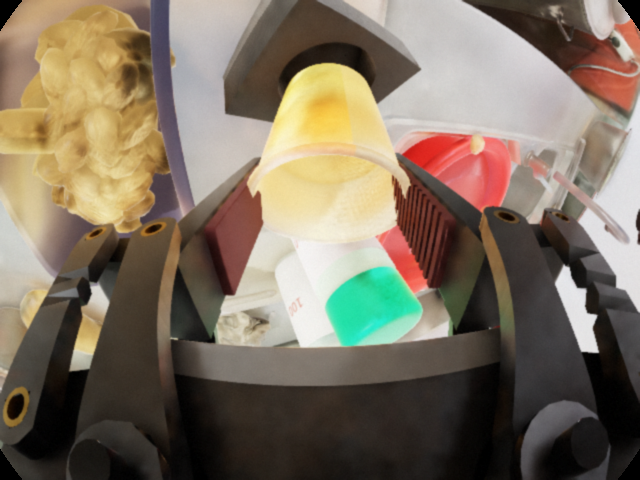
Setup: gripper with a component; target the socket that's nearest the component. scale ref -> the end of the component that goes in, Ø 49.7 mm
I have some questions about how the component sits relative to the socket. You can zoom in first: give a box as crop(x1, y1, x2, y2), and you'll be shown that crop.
crop(240, 0, 560, 320)
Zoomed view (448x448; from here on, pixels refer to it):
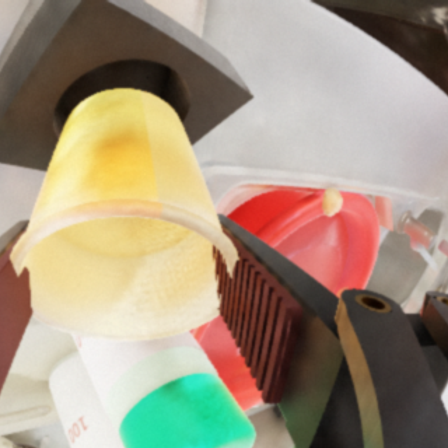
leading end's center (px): (123, 138)
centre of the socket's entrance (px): (123, 114)
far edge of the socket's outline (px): (137, 154)
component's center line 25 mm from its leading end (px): (124, 177)
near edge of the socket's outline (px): (104, 64)
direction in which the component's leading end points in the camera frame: [0.02, -0.90, 0.44]
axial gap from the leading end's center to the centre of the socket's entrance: 11.0 mm
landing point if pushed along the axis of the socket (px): (117, 119)
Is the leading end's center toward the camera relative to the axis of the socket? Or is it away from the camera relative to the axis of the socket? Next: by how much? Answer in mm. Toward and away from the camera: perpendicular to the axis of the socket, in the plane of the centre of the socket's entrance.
1.6 mm away
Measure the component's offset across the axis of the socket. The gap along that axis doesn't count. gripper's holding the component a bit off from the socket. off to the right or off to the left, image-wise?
to the left
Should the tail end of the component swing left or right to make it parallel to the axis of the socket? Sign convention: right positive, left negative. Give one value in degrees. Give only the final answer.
10
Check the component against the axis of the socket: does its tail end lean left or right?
left
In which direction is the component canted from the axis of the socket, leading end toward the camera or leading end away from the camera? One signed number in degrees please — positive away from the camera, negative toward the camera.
17
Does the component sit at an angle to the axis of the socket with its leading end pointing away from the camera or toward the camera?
away
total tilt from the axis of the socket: 19°
